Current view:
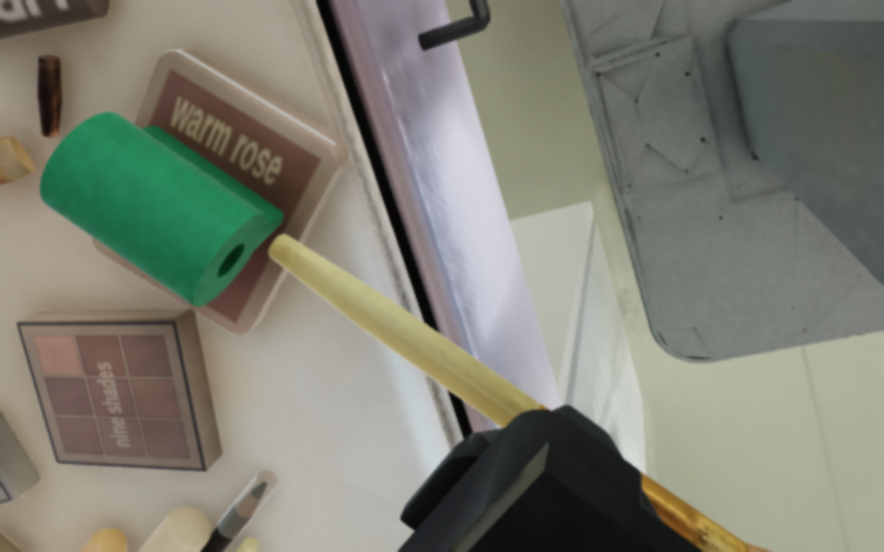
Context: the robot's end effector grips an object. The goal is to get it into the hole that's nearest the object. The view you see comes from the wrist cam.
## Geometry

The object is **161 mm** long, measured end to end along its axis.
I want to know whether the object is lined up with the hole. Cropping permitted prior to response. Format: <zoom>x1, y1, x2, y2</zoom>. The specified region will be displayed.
<zoom>170, 190, 400, 420</zoom>
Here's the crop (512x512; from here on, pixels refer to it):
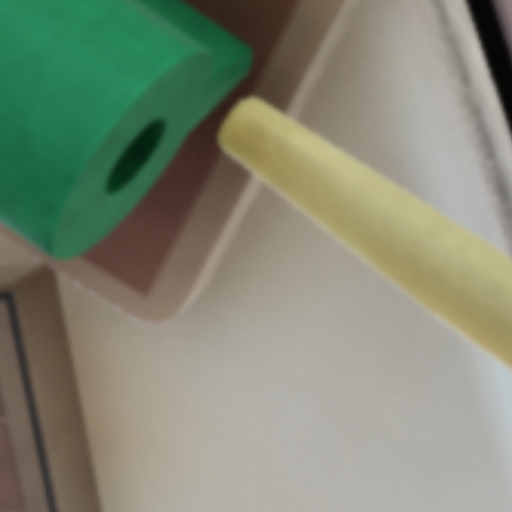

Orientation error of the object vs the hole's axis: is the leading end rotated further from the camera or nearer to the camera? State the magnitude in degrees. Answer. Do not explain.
0°

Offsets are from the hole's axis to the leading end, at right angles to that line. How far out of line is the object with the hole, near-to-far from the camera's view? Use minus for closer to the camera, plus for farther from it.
+4 mm

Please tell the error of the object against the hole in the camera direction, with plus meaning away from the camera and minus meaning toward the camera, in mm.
+4 mm
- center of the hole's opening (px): (136, 156)
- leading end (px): (231, 117)
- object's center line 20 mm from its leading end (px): (373, 214)
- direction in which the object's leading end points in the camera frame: [-0.83, -0.56, 0.00]
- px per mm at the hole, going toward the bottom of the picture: 9.0
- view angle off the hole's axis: 75°
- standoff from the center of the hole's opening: 0.5 cm
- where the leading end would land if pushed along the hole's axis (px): (194, 91)
